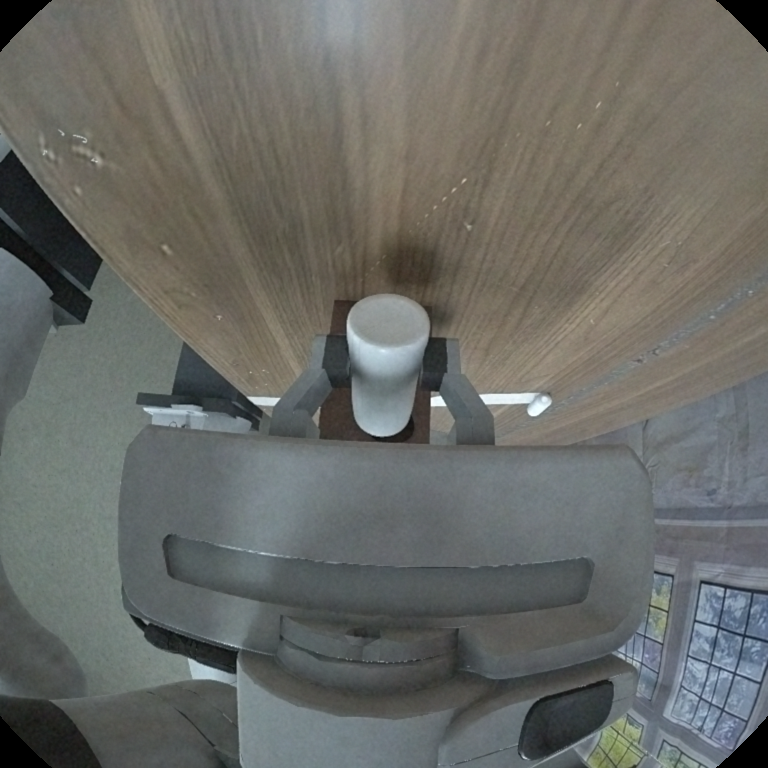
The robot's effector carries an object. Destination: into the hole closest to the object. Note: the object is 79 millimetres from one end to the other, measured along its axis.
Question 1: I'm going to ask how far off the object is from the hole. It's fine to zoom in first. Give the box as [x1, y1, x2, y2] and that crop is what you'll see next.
[270, 260, 480, 470]
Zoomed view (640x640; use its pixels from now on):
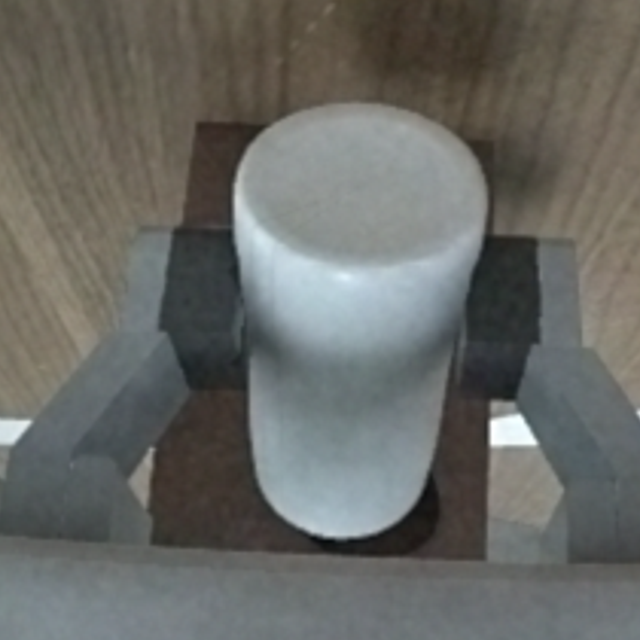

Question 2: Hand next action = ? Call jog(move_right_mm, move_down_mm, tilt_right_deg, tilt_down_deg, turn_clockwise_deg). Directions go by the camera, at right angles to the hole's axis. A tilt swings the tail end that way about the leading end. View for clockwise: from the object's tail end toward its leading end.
jog(5.9, 0.5, 0, 13, 0)
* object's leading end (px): [341, 467]
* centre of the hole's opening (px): [368, 488]
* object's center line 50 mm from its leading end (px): [352, 313]
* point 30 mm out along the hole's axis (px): [377, 453]

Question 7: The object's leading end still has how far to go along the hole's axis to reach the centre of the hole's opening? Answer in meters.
Can't tell exactly when looking along the axis: roughly 0.0040 to 0.0260 m. A look from the side would settle it.
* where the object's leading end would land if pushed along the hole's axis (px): [339, 485]
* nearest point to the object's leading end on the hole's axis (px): [373, 470]
